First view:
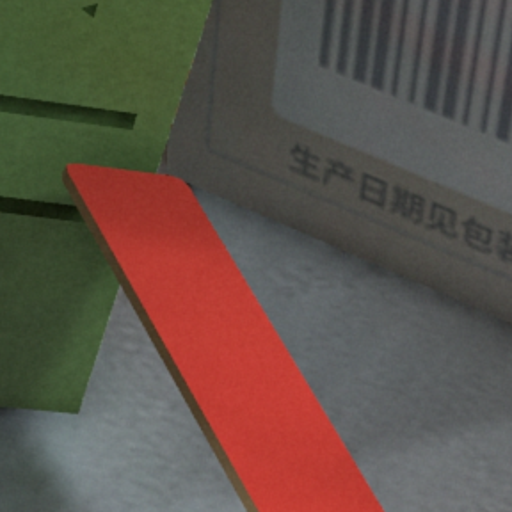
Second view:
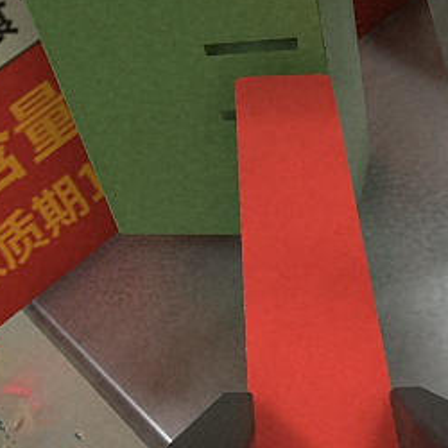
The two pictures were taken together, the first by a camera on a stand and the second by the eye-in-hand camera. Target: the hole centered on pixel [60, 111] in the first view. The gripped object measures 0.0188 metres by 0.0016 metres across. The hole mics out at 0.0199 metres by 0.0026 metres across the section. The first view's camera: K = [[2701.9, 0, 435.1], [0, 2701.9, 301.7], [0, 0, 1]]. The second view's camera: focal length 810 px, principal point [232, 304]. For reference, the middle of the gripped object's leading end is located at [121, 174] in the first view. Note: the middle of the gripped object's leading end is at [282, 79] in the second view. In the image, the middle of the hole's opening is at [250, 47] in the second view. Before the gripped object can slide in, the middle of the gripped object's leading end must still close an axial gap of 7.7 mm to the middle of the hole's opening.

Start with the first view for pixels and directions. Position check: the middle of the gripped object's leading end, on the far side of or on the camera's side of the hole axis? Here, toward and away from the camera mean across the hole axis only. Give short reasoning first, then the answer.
The first view: leading end at [121, 174], hole at [60, 111]
The second view: leading end at [282, 79], hole at [250, 47]
Let g be the gap along the axis, d the offset away from the first view's camera, and s the offset to the right in the first view
s ≈ 6.0 mm
In the first view it looks 9.3 mm out along the axis: 0.59 g + 0.8 d - 0.01 s = 9.3
In the second view it looks 8.3 mm across the axis (right is positive): 0.83 d + 0.56 s = 8.3
Solving: g = 7.8 mm, d = 6.0 mm
=> Far side
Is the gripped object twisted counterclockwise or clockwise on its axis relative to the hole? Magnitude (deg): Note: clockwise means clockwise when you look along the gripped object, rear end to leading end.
11 degrees clockwise
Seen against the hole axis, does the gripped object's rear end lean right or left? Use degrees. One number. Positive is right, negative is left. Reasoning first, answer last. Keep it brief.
Leading end at [121, 174]
50 mm back along its center line: [278, 445]
If it were straight, that would be at [177, 434]
The difference has a component of 97.9 px right
At about 8.57 px/mm, that's 97.9 / 8.57 = 11.4 mm
Its rear end leans asin(11.4 / 50) = 13° that way, so its leading end points left
=> 13
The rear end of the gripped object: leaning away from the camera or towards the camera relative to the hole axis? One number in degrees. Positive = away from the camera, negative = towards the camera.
8
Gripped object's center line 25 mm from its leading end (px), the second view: [291, 156]
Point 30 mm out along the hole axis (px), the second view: [212, 134]
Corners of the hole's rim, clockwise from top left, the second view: [203, 44], [296, 37], [298, 49], [206, 56]
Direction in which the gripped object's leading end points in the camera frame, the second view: [-0.02, -0.73, 0.68]
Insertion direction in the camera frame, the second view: [0.24, -0.73, 0.64]
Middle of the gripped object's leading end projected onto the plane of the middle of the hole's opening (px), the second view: [290, 58]
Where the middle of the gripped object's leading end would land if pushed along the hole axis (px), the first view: [113, 138]
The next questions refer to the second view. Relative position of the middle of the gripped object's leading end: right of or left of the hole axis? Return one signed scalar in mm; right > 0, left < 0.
8.4
